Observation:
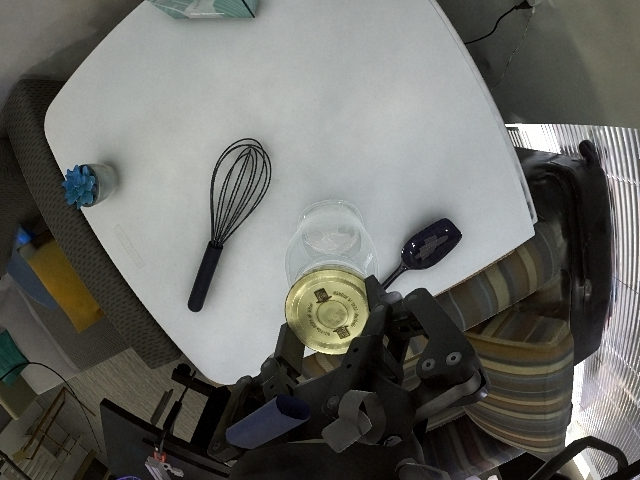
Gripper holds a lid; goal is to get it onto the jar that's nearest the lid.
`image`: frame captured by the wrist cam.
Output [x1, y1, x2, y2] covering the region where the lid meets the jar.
[250, 220, 410, 380]
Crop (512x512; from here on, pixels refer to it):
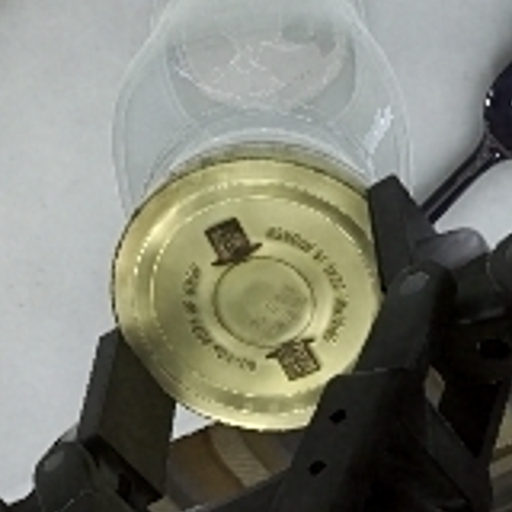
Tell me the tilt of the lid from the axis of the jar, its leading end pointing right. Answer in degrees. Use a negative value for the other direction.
7
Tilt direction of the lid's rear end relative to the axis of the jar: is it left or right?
left
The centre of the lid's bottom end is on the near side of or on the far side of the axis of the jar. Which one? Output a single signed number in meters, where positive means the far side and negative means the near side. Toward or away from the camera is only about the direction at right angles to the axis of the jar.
0.0001
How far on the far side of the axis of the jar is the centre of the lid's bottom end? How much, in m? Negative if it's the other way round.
0.0001
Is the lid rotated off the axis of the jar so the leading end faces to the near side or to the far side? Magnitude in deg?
far side, 6 deg
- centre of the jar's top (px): (264,240)
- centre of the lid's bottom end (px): (267,282)
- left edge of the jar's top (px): (138,241)
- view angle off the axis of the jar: 29 deg
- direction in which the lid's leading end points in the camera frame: [0.15, -0.22, 0.96]
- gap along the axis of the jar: 0.0185 m
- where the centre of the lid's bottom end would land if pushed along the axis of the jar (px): (266,241)
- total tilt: 9 deg
